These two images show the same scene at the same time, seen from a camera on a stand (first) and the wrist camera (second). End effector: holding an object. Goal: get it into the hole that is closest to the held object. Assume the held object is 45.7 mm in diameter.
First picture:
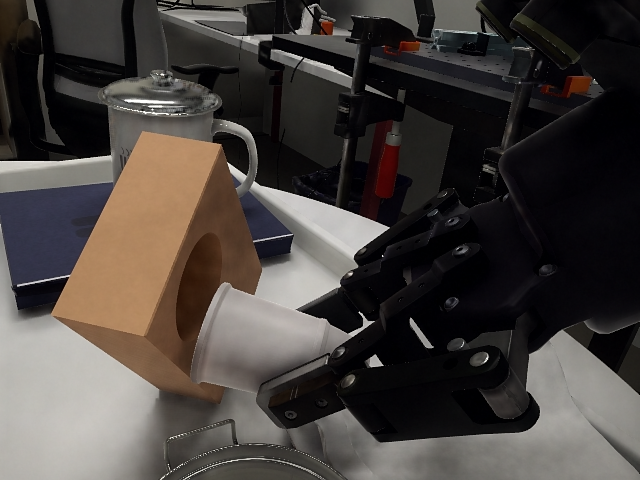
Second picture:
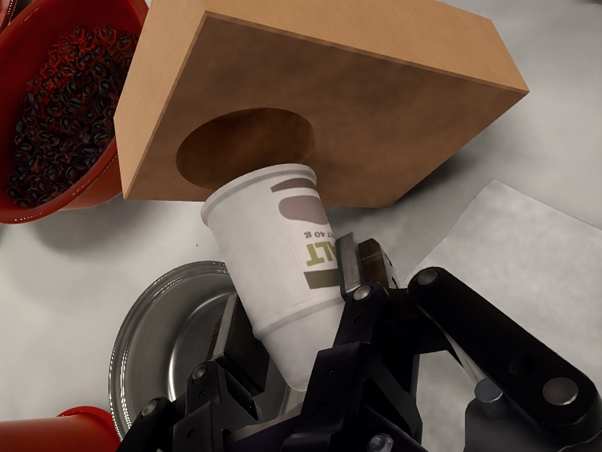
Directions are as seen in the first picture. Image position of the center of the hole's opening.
[201, 287]

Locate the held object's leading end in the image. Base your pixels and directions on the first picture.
[209, 331]

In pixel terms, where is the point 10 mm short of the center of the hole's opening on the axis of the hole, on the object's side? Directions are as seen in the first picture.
[222, 291]

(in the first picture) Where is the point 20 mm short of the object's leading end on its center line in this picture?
[252, 343]

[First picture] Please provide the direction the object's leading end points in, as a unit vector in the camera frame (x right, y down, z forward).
[-0.96, -0.28, 0.01]

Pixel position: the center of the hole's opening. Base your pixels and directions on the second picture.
[247, 153]

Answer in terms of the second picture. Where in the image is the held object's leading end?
[258, 195]

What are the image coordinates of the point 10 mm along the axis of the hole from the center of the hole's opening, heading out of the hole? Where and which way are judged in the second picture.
[253, 178]

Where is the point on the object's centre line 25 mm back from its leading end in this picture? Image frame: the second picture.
[282, 254]

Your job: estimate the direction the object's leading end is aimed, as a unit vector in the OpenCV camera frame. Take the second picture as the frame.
[-0.37, -0.88, 0.29]

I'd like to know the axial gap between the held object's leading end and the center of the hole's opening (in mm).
7.0

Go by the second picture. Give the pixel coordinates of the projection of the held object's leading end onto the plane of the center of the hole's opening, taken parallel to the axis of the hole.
[254, 179]

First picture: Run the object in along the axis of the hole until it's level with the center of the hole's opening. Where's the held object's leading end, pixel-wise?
[194, 328]

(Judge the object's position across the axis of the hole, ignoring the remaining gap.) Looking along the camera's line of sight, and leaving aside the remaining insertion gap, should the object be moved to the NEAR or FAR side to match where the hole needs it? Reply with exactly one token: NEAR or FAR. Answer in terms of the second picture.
NEAR

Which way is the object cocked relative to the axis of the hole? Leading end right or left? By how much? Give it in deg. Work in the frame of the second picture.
7.3° left

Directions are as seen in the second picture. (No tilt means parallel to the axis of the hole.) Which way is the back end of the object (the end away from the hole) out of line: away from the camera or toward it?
Away from the camera

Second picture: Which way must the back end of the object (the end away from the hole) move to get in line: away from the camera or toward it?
Toward it

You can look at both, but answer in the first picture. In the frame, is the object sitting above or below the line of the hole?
Below

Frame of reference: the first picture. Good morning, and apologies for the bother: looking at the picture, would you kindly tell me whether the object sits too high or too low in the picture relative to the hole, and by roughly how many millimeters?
Too low, by 18.3 mm
